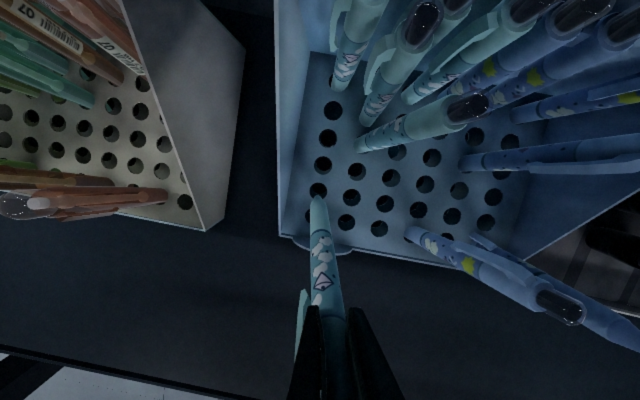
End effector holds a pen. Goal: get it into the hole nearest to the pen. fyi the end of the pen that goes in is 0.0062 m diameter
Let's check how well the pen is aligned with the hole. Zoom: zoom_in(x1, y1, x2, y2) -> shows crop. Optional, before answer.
zoom_in(270, 150, 370, 250)
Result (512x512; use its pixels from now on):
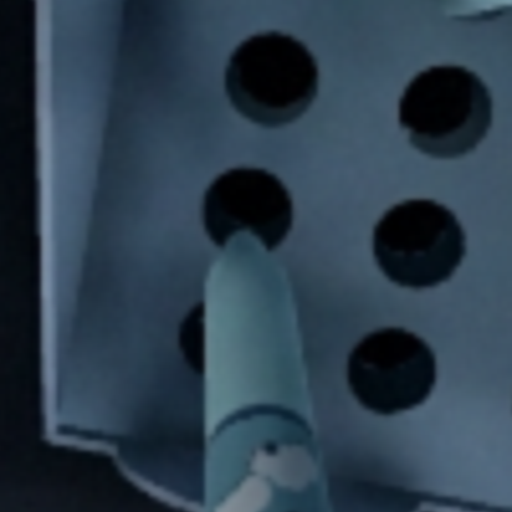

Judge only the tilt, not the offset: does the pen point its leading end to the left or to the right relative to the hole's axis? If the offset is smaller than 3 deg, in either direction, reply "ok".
left

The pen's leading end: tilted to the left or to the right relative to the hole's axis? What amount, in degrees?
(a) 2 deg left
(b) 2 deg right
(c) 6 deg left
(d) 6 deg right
c

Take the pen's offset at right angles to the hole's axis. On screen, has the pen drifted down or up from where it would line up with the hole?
Down

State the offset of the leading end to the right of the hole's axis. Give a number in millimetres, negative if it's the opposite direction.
-0.3

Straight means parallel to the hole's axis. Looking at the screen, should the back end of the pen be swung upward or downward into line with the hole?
upward

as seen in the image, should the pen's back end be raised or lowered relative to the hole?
it should be raised.

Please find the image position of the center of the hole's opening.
(247, 212)

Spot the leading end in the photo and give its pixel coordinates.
(242, 236)

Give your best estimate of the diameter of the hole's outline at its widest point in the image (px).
92 px

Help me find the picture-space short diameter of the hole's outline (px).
90 px

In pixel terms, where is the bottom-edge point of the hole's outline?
(247, 258)

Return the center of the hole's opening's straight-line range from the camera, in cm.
19.1 cm

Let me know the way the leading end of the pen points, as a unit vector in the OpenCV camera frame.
[-0.04, -0.42, 0.91]

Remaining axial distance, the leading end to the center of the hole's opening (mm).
Can't tell exactly when looking along the axis: roughly 0 to 8 mm. A look from the side would help.

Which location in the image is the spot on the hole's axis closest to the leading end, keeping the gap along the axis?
(244, 219)

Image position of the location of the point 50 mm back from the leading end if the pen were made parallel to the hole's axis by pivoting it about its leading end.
(205, 335)
